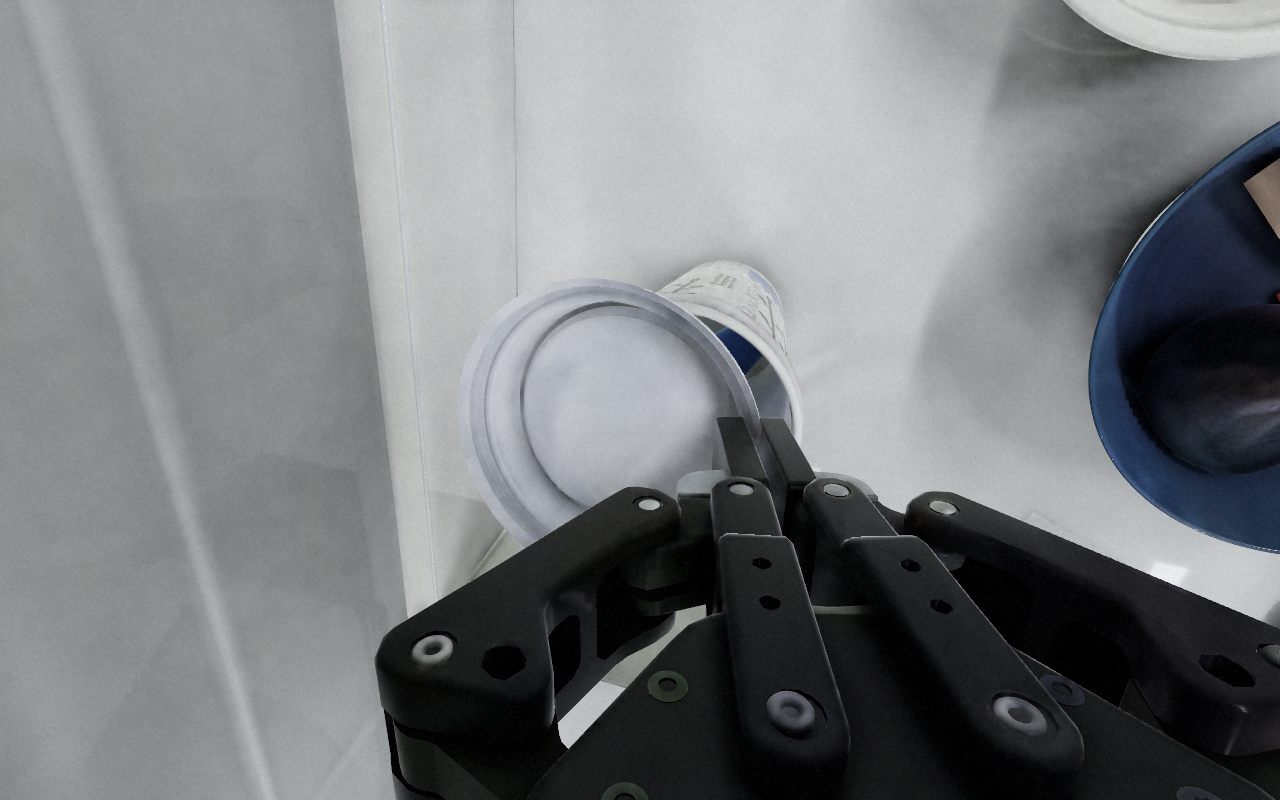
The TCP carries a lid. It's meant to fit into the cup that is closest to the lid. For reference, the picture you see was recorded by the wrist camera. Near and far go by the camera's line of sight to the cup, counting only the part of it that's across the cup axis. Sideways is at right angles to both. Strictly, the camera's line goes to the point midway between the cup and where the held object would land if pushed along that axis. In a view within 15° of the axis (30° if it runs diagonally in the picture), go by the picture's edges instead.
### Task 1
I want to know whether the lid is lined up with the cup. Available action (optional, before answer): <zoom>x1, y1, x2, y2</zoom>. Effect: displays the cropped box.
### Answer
<zoom>310, 0, 940, 630</zoom>
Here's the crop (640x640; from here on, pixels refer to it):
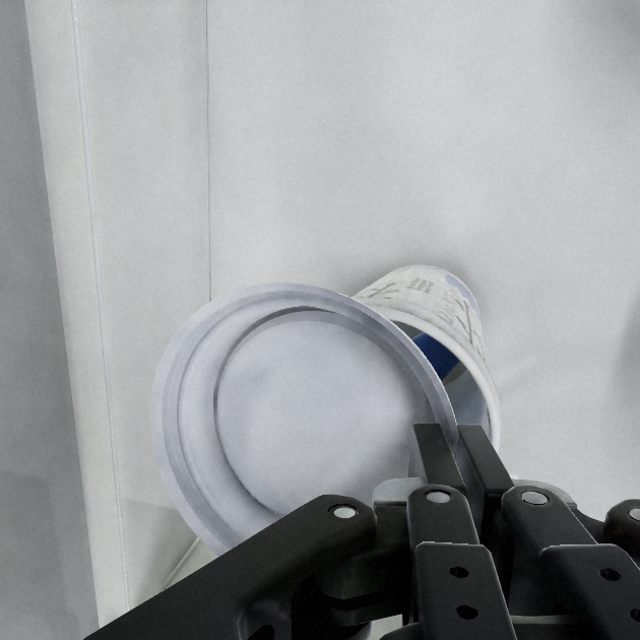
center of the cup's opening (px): (370, 428)
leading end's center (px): (320, 427)
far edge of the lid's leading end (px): (272, 516)
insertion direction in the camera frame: [0.26, -0.42, 0.87]
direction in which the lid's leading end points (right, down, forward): [0.34, -0.30, 0.89]
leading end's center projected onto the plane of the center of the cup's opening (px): (349, 380)
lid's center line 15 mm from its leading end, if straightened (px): (305, 451)
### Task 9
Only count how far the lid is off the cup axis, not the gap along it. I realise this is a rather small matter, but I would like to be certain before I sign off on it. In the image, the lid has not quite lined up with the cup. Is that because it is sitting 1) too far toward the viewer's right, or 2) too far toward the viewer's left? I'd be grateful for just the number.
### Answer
2
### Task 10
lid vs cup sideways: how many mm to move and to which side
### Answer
14.5 mm, right
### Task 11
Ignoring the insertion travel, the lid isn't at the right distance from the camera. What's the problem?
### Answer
It's too close to the camera.
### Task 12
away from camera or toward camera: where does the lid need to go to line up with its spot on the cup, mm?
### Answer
away from camera, 13.1 mm
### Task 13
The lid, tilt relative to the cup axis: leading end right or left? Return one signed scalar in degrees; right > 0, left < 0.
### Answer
7
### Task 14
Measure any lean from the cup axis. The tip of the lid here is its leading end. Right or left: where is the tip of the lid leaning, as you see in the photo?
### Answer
right
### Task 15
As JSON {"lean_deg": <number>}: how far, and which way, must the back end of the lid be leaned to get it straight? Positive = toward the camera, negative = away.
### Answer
{"lean_deg": -4}
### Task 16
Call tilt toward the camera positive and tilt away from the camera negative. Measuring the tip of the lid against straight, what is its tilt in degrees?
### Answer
-4°
